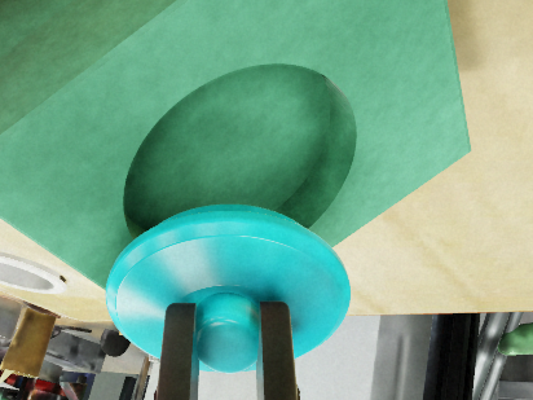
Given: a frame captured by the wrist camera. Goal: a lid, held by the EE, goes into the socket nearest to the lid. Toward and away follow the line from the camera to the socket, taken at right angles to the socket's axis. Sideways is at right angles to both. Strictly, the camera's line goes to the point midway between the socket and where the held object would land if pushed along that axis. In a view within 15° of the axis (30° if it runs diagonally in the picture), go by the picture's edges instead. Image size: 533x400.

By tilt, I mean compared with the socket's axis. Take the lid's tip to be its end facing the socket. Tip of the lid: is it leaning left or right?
Right.
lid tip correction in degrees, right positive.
-22
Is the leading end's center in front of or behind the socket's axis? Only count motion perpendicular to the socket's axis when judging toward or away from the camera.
behind
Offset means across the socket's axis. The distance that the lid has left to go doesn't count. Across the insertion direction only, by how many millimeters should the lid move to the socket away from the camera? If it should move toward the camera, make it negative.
-14 mm
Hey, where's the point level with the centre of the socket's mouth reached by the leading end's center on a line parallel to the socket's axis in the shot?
(214, 247)
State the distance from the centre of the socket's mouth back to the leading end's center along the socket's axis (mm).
10 mm
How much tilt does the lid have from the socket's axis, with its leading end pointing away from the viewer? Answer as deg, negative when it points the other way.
10
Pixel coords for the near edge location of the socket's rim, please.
(196, 86)
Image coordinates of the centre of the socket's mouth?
(247, 182)
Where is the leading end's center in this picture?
(229, 274)
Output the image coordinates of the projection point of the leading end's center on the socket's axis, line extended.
(265, 208)
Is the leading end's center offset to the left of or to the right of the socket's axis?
left
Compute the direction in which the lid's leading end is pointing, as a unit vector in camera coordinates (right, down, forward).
[-0.01, -0.74, 0.68]
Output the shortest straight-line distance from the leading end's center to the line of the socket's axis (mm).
21 mm
